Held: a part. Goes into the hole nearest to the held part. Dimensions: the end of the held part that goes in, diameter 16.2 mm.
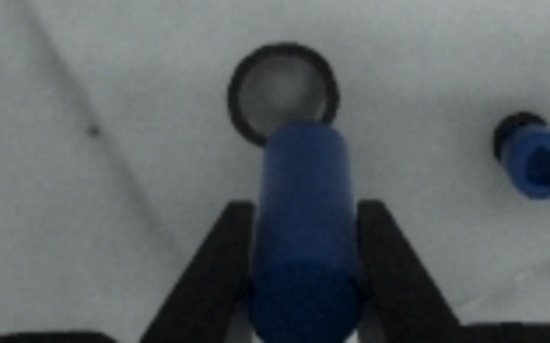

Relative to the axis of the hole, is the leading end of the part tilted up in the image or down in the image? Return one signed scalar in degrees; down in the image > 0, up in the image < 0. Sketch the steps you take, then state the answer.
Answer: Leading end at [306, 158]
30 mm back along its center line: [305, 238]
If it were straight, that would be at [310, 204]
The difference has a component of 35.4 px down in the image
At about 6.17 px/mm, that's 35.4 / 6.17 = 5.7 mm
Its rear end leans asin(5.7 / 30) = 11° that way, so its leading end points up in the image
Final answer: -11
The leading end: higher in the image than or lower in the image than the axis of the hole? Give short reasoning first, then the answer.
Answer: Leading end at [306, 158], hole at [283, 98]
Gap along the axis ≈ 14.8 mm
Pushed straight in, it lands at [304, 141]
Its miss has a component of 43.2 px down in the image
Scale that way ≈ 4.97 px/mm
Offset = 43.2 / 4.97 = 8.7 mm
Final answer: Lower
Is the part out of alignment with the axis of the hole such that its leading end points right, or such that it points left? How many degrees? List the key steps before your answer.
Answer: Leading end at [306, 158]
30 mm back along its center line: [305, 238]
If it were straight, that would be at [310, 204]
The difference has a component of 4.9 px left
At about 6.38 px/mm, that's 4.9 / 6.38 = 0.8 mm
Its rear end leans asin(0.8 / 30) = 2° that way, so its leading end points right
Final answer: 2° right
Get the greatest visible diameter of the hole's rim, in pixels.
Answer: 88
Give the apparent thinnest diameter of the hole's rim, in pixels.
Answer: 85
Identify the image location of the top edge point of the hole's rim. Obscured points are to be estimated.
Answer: [282, 54]
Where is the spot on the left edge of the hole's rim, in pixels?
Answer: [238, 99]
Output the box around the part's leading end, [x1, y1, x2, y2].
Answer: [262, 118, 349, 198]
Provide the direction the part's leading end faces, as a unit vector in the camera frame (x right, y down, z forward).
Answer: [-0.09, -0.30, 0.95]
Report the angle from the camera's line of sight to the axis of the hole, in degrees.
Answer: 10
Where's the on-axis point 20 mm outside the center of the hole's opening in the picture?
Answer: [283, 118]
